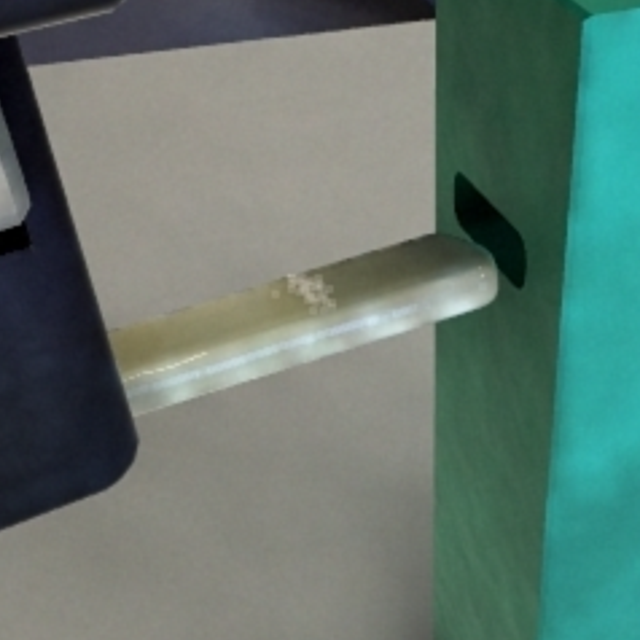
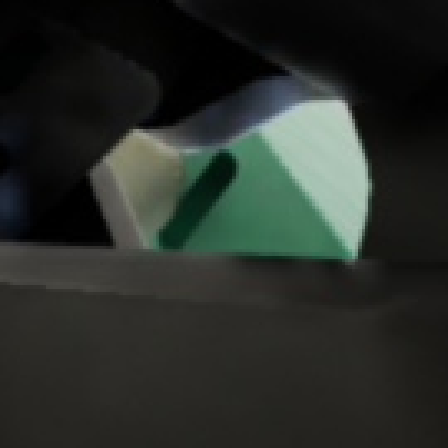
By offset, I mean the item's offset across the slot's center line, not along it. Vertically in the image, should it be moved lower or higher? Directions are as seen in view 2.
Higher
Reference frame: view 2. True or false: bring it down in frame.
False
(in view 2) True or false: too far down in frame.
True
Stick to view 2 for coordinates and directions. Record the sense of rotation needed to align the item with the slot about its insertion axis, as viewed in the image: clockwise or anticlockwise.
clockwise
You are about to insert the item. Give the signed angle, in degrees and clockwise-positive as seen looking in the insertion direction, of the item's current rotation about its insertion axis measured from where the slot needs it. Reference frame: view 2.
-12°
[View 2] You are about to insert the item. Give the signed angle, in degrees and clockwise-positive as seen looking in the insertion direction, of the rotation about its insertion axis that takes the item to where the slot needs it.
+12°
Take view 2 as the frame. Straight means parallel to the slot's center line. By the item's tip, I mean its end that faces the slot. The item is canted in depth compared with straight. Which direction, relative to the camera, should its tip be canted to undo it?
Away from the camera
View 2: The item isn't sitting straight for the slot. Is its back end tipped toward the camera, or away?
Away
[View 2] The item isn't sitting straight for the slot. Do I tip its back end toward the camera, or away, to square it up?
Toward
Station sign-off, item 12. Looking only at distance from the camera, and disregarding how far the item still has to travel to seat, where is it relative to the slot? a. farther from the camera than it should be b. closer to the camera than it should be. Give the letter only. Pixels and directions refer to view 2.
a
